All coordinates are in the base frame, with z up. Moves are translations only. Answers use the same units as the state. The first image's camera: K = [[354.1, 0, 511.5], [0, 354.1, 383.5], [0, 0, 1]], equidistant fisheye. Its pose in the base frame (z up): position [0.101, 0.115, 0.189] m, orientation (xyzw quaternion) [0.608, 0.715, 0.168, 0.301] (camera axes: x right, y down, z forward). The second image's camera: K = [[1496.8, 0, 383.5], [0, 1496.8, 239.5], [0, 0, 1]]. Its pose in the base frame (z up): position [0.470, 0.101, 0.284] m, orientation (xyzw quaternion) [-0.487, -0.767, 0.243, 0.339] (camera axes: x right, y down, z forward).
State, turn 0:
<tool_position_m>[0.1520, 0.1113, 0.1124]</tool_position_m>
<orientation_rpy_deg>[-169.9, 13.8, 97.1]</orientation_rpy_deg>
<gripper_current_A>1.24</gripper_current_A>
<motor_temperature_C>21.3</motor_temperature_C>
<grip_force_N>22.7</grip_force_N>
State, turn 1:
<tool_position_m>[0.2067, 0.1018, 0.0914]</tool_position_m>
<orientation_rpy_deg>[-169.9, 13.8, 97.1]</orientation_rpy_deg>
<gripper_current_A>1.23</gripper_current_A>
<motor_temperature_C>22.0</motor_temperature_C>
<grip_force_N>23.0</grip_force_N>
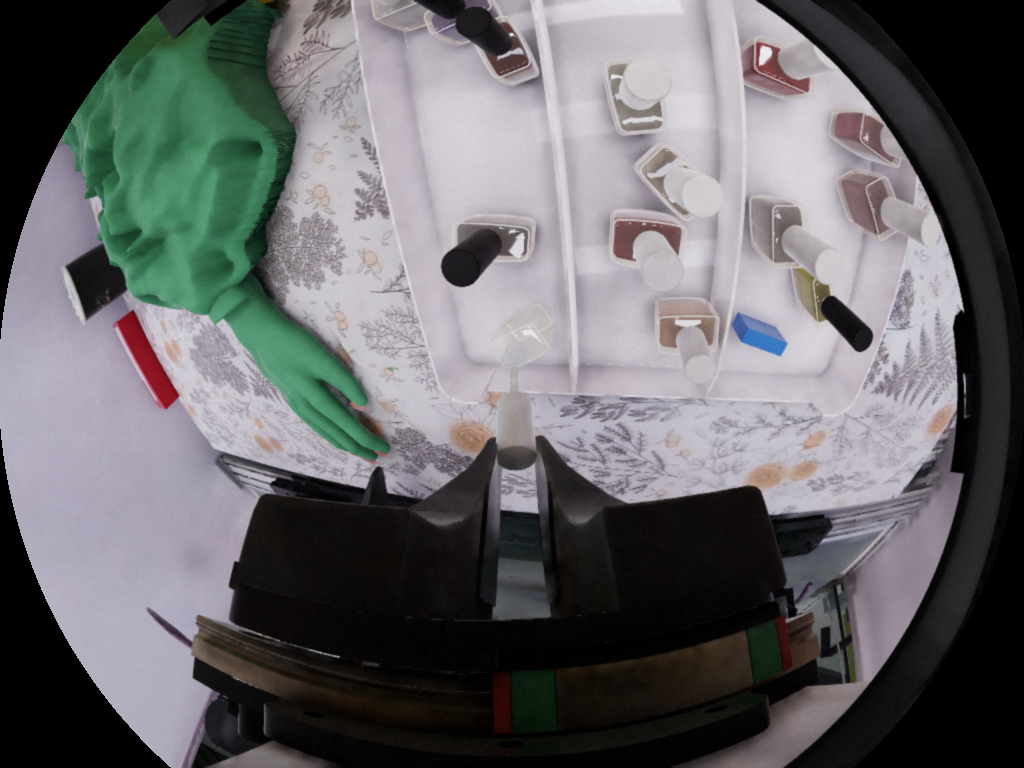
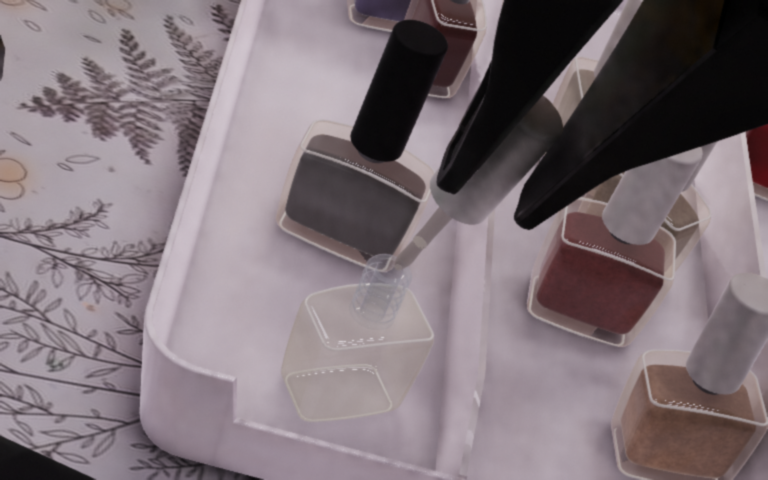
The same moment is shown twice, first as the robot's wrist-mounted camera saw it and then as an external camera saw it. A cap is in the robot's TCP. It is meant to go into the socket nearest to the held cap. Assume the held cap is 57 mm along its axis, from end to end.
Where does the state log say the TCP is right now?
[0.2067, 0.1018, 0.0914]

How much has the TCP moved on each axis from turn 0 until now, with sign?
[0.0547, -0.0095, -0.0210]

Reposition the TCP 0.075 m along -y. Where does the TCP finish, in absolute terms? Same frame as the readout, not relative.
[0.2067, 0.0268, 0.0914]

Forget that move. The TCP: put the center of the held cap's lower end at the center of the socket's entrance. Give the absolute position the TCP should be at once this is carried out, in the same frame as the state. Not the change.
[0.2066, 0.1002, 0.0897]
